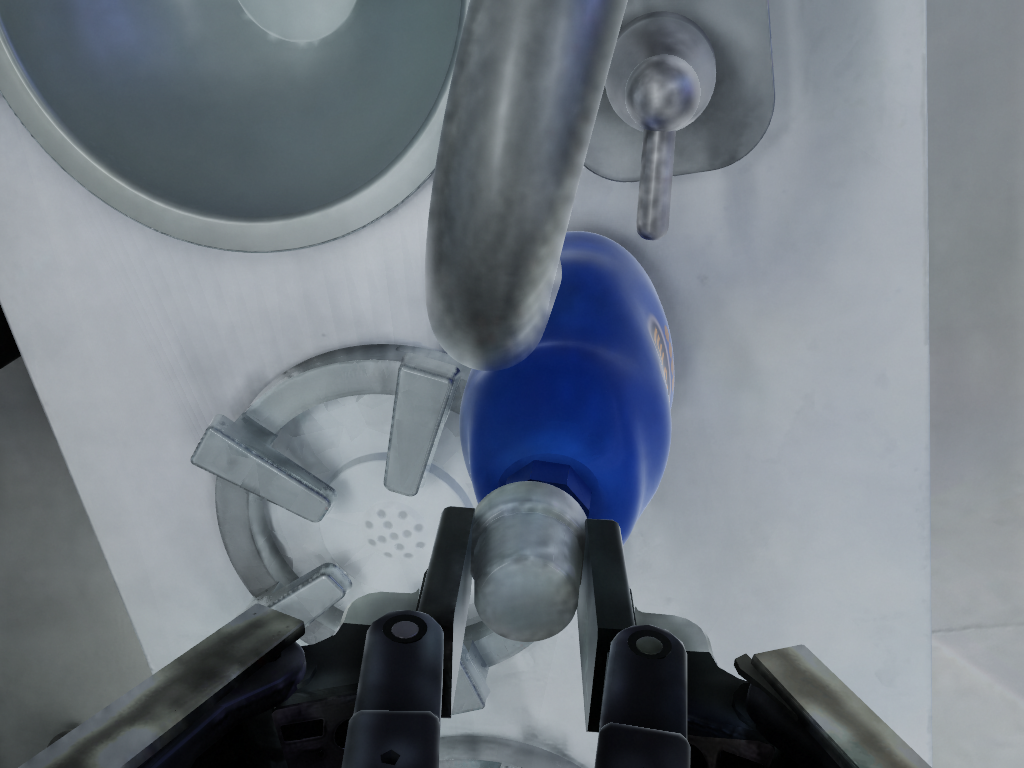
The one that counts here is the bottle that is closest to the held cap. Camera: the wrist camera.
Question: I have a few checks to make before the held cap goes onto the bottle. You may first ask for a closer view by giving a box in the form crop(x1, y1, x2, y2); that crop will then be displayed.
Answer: crop(450, 440, 640, 630)
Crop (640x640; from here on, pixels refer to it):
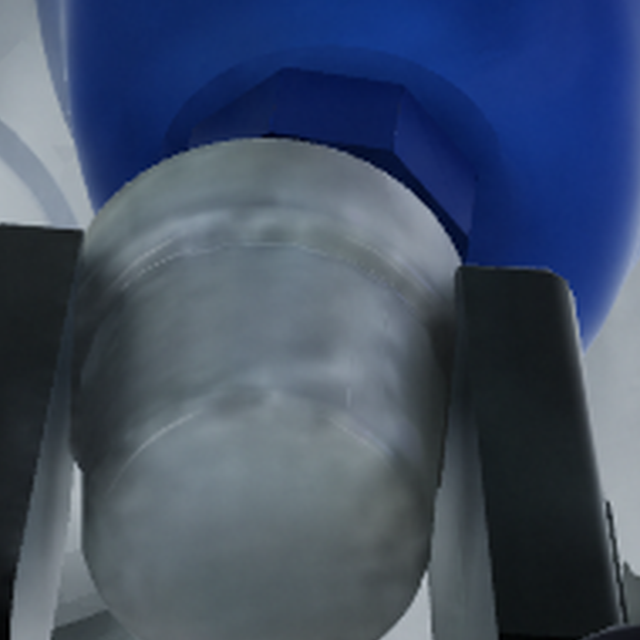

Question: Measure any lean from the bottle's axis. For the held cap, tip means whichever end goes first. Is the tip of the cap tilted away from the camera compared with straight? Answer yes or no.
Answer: yes

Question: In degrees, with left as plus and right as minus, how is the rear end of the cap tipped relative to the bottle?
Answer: -6°

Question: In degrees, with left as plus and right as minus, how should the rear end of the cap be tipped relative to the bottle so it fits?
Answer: +6°

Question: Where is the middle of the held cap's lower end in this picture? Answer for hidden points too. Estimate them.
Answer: [266, 311]

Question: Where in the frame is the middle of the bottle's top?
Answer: [313, 267]

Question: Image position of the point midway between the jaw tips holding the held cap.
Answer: [262, 392]

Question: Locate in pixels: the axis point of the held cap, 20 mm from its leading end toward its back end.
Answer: [259, 509]

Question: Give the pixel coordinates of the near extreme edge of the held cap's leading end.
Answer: [304, 137]

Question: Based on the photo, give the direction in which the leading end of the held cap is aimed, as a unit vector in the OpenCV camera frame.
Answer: [0.03, -0.41, 0.91]

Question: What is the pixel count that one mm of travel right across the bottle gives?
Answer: 16.0

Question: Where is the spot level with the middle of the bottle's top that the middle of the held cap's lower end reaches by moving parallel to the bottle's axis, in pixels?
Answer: [277, 264]

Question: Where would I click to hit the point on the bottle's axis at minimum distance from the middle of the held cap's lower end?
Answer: [303, 314]

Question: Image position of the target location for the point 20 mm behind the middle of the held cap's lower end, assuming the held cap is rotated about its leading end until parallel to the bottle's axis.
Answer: [219, 511]

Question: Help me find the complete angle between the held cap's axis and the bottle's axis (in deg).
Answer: 6 degrees
